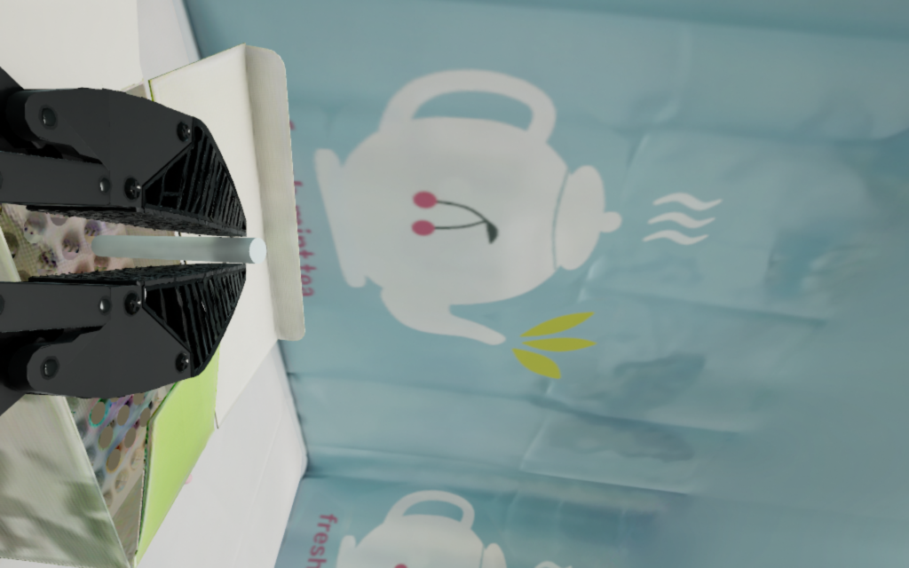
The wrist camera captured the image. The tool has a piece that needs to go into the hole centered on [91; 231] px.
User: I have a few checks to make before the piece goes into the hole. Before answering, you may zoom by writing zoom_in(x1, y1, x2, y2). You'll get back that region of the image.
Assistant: zoom_in(60, 190, 180, 310)
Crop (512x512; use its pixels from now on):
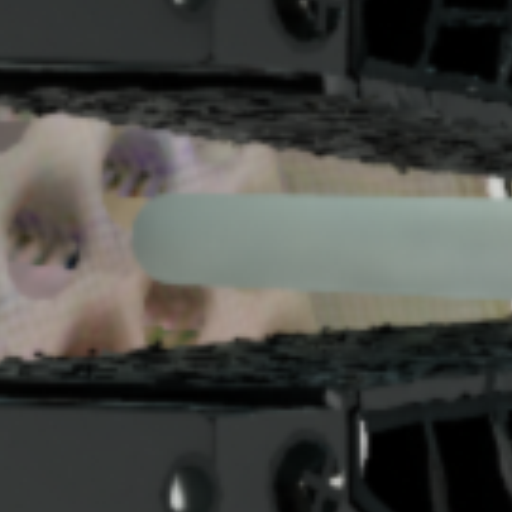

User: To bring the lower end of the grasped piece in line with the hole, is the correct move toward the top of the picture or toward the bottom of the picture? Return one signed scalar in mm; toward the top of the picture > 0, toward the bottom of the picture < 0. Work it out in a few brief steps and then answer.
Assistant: Leading end at (169, 238), hole at (134, 179)
Gap along the axis ≈ 3.7 mm
Pushed straight in, it lands at (127, 234)
Its miss has a component of 55.0 px toward the bottom of the picture
Scale that way ≈ 11.59 px/mm
Offset = 55.0 / 11.59 = 4.7 mm
=> 4.7

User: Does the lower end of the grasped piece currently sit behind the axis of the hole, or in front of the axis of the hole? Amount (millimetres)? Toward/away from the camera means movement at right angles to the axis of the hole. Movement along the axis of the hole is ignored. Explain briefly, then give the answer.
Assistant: Leading end at (169, 238), hole at (134, 179)
Gap along the axis ≈ 3.7 mm
Pushed straight in, it lands at (127, 234)
Its miss has a component of 1.7 px toward the viewer
Scale that way ≈ 7.59 px/mm
Offset = 1.7 / 7.59 = 0.2 mm
=> In front, 0.2 mm

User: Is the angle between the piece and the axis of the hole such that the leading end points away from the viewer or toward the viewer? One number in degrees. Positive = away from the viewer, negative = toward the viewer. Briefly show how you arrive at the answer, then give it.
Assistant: If it were straight, the piece would be seen about 57° from end-on
It's seen about 39° from end-on
Its back end leans 57 - 39 = 18° toward the viewer, so its leading end points away from the viewer
=> 18

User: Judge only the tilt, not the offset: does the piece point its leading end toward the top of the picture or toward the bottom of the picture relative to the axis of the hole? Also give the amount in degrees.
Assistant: Down, 3°

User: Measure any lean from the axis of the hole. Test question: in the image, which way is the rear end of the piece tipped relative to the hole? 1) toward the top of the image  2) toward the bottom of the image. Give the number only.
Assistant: 1
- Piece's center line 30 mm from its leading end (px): (437, 247)
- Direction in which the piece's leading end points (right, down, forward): [-0.94, -0.05, 0.34]
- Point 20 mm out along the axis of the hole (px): (361, 204)
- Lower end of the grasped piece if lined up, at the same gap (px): (176, 184)
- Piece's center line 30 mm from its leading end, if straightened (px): (510, 276)
